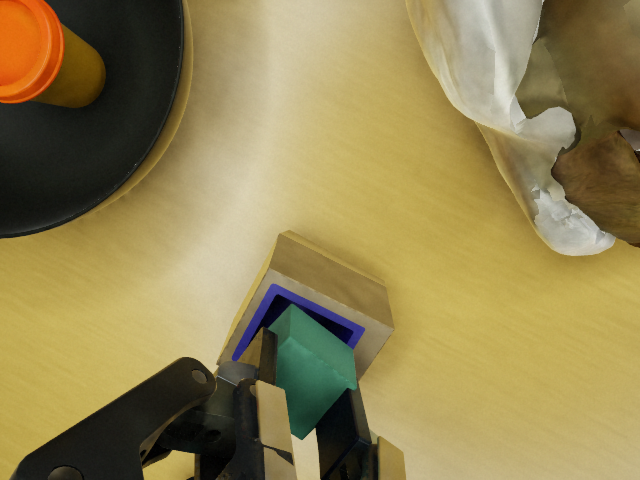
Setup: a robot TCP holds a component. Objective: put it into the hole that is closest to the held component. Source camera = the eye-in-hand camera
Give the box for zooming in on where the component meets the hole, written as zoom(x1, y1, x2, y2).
zoom(210, 240, 410, 440)
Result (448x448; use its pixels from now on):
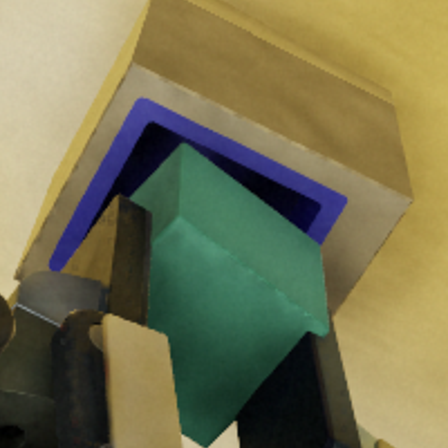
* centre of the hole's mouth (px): x=196, y=235
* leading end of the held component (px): x=197, y=251
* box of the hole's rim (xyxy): [68, 119, 327, 341]
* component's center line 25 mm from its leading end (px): x=197, y=337
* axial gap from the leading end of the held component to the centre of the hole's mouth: 0.3 cm
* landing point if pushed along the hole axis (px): x=198, y=242
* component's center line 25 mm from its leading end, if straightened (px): x=186, y=337
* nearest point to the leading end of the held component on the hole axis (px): x=195, y=244
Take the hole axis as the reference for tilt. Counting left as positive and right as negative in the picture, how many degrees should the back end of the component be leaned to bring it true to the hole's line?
4°
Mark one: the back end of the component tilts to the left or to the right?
right
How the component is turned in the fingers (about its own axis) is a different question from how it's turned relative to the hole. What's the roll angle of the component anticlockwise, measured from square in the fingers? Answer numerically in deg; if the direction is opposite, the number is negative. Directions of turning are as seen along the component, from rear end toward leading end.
-8
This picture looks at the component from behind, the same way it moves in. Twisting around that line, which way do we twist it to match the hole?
Counterclockwise.
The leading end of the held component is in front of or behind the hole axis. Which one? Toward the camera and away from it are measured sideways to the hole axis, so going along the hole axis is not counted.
behind
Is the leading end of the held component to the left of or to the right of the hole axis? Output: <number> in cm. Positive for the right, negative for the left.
0.1
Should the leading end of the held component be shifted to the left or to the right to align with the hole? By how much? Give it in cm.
left, 0.1 cm
